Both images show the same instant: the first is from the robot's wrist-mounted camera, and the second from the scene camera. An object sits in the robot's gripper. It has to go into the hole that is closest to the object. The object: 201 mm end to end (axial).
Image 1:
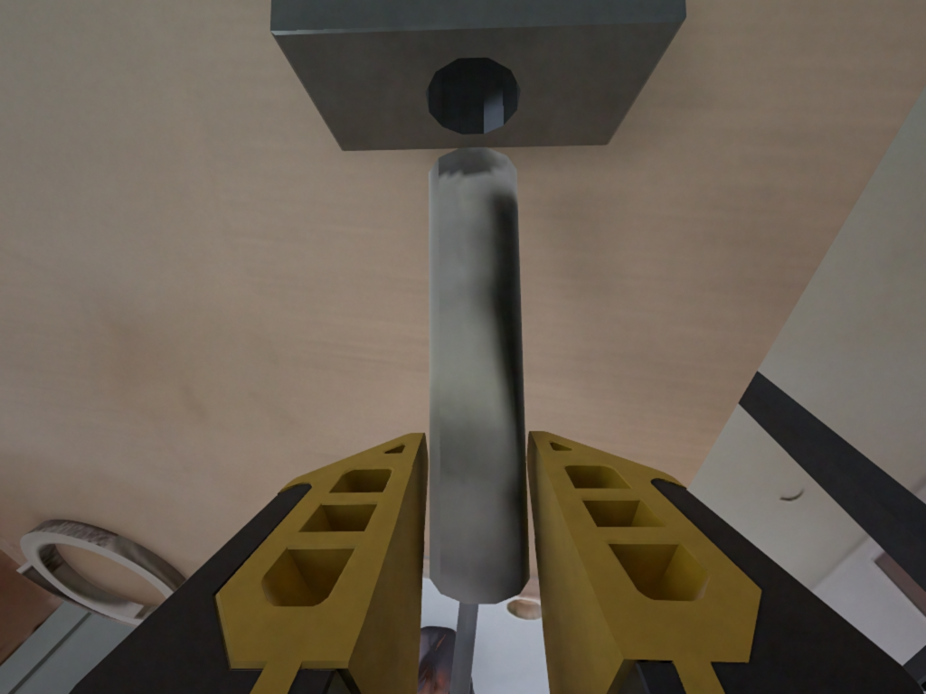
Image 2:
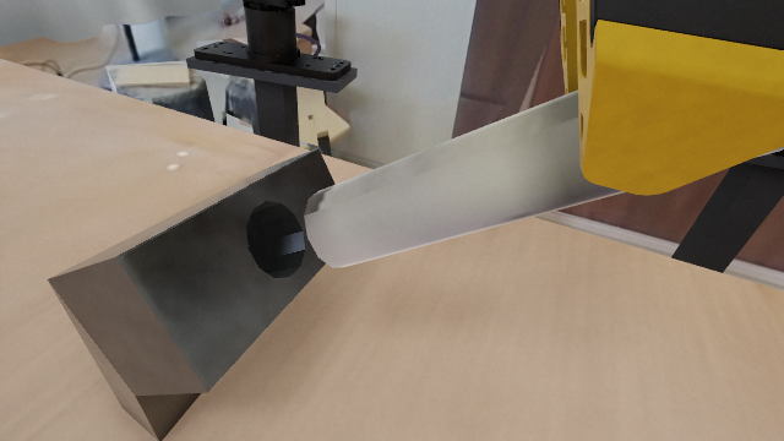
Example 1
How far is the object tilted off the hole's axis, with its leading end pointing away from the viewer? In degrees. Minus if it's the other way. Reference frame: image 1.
+2.6
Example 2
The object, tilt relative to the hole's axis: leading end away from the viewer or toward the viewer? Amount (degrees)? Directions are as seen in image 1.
2.6 deg away
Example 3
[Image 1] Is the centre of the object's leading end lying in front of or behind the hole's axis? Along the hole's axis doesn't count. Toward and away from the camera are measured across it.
Behind
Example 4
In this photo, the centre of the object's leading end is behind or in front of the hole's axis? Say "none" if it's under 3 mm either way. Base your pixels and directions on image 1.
none
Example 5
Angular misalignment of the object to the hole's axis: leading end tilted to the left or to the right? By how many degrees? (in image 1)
0.4 deg right
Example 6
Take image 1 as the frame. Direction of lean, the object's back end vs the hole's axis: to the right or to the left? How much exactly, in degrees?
0.4 deg left
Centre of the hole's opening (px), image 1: (472, 101)
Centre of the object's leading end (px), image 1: (472, 177)
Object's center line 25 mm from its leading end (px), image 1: (472, 255)
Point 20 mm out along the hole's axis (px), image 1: (473, 163)
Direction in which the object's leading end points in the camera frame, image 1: [0.00, -0.99, 0.11]
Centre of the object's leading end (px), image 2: (331, 229)
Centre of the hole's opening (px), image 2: (278, 239)
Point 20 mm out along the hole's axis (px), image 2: (321, 227)
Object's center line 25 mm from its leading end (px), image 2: (394, 208)
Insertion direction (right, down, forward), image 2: [-0.87, 0.22, 0.44]
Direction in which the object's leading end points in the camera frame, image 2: [-0.85, 0.26, 0.46]
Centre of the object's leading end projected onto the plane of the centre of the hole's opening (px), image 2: (279, 243)
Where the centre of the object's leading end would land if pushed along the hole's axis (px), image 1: (472, 105)
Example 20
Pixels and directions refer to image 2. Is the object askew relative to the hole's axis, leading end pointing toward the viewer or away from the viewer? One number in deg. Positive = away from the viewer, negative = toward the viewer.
+1.2
